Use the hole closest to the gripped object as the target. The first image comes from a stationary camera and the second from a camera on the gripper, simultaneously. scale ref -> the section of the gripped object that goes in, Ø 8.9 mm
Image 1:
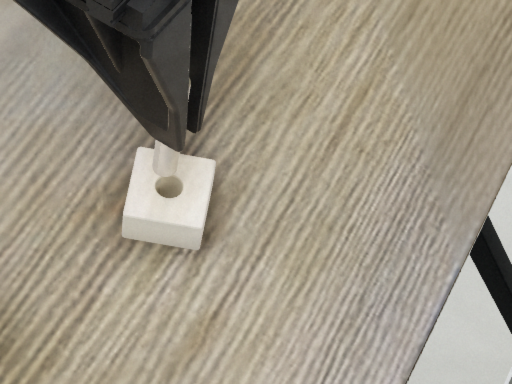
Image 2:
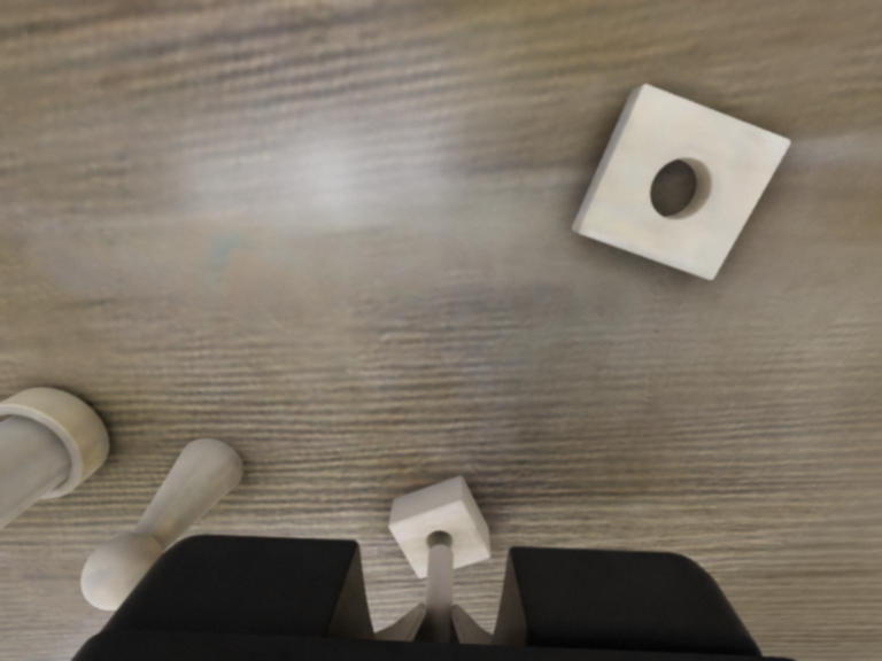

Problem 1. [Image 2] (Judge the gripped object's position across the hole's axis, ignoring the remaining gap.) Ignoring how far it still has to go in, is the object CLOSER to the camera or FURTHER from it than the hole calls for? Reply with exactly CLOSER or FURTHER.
CLOSER
